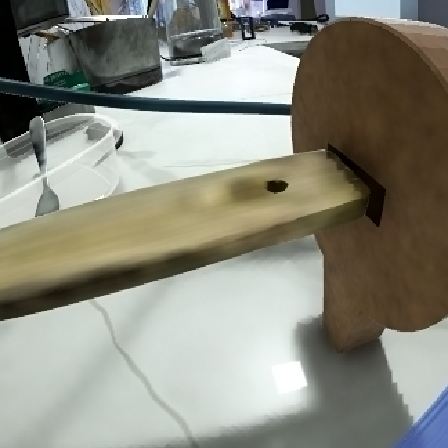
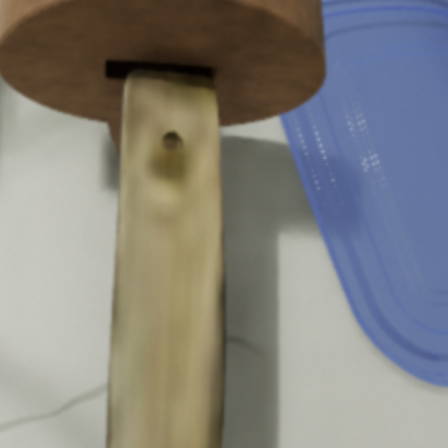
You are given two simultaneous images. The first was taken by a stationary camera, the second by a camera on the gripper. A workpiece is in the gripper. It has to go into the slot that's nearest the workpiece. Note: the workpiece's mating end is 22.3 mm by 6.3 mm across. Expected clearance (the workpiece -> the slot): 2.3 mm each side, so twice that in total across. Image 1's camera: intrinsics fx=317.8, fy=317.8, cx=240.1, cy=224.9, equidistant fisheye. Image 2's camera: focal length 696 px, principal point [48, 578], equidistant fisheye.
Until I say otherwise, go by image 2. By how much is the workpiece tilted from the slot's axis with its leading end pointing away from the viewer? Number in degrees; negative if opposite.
1
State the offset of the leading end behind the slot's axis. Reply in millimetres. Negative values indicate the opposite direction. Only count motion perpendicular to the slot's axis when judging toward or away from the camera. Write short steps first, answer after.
Image 2: leading end at [170, 76], slot at [160, 72]
Image 1: leading end at [350, 179], slot at [351, 181]
Let g be the gap along the axis, d the offset away from image 2's camera, and s the offset to the right in image 2
s ≈ 2.5 mm
In image 2 it looks 0.9 mm out along the axis: 0.89 g + 0.45 d = 0.9
In image 1 it looks -0.5 mm across the axis (down is positive): 0.86 d + 0.51 s = -0.5
Solving: g = 2.1 mm, d = -2.1 mm
Final answer: -2.1
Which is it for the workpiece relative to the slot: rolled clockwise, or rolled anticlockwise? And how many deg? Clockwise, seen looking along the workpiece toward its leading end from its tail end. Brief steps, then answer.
Across its leading end, its midline runs from [129, 71] to [211, 82]
Matched to the slot, that would run from [129, 72] to [212, 80]
So it's rolled about 5° clockwise
Final answer: clockwise, 5°
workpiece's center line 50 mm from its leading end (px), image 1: [140, 227]
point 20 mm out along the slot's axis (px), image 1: [279, 199]
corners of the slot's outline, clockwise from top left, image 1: [327, 141], [386, 189], [379, 228], [326, 175]
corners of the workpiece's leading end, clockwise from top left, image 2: [131, 65], [214, 77], [208, 87], [127, 76]
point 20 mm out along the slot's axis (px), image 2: [159, 142]
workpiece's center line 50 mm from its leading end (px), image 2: [162, 266]
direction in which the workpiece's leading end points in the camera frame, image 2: [0.06, -0.97, -0.25]
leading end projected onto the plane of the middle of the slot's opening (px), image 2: [170, 69]
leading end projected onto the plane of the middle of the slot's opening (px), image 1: [357, 177]
